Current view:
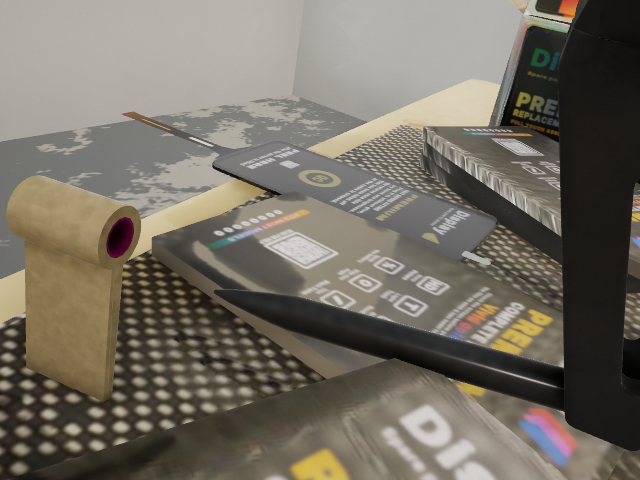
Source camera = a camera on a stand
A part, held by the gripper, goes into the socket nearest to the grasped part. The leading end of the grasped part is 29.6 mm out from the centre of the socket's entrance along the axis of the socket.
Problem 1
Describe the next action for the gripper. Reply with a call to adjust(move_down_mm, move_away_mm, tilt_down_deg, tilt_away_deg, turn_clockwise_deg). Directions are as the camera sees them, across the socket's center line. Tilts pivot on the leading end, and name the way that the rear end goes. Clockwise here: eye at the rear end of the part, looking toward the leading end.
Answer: adjust(-5.0, -3.7, 4, 5, 0)
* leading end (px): [214, 291]
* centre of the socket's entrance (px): [120, 237]
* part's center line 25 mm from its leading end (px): [301, 316]
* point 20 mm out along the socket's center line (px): [184, 260]
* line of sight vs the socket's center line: 57 deg
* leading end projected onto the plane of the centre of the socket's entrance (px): [120, 257]
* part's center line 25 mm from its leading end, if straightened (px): [301, 323]
